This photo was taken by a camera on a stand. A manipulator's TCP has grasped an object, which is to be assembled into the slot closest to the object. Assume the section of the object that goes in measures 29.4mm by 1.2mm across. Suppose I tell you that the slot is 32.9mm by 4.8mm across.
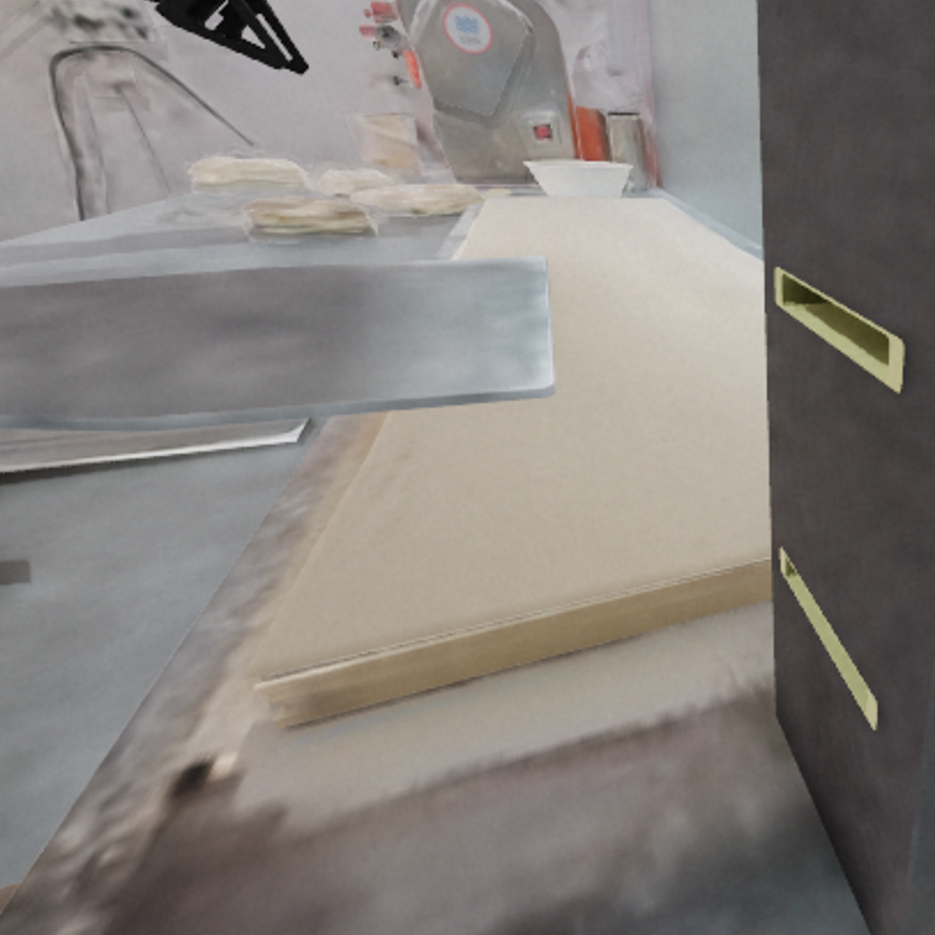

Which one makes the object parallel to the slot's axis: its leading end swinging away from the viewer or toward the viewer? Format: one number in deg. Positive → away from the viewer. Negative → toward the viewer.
1
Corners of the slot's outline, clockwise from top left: (781, 272), (890, 337), (887, 381), (782, 305)
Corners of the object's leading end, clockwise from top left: (546, 255), (548, 265), (565, 395), (563, 383)
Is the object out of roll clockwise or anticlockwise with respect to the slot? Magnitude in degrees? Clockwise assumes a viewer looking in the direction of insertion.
11 degrees clockwise
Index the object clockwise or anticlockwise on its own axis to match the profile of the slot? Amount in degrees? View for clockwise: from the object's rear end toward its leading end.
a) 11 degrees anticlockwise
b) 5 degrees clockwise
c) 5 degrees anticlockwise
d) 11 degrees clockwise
a
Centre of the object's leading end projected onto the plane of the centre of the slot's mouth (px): (825, 296)
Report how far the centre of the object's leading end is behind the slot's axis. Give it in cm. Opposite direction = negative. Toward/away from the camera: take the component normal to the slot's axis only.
-0.04
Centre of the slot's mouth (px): (826, 318)
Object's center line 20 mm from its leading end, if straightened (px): (304, 331)
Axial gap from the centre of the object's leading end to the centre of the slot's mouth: 3.00 cm
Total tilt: 1 degree
